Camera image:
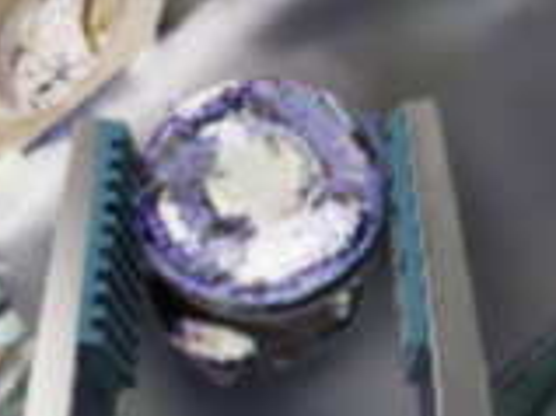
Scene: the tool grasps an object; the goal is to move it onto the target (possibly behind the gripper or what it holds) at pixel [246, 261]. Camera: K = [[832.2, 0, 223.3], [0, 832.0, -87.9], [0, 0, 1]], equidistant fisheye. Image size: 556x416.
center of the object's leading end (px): (262, 203)
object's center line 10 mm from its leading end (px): (258, 182)
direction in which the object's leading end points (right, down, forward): [0.12, 0.65, 0.75]
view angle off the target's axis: 12°
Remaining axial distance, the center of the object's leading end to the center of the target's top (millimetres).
Unclear when looking along the axis: probably 0 to 15 mm. A side view would settle it.
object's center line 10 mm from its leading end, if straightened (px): (251, 197)
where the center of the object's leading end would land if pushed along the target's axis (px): (270, 207)
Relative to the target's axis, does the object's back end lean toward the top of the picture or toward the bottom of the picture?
up
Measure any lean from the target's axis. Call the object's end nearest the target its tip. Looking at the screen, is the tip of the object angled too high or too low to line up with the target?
Too low
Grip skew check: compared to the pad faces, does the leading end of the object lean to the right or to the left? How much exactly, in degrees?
0°
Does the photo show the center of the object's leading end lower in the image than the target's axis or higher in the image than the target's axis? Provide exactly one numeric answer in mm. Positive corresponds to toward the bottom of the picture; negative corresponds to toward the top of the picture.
-10.4
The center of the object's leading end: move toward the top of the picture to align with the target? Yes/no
no
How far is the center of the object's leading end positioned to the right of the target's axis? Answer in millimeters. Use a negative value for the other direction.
4.7
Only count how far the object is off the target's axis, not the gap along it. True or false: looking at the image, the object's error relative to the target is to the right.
True
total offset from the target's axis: 11.4 mm
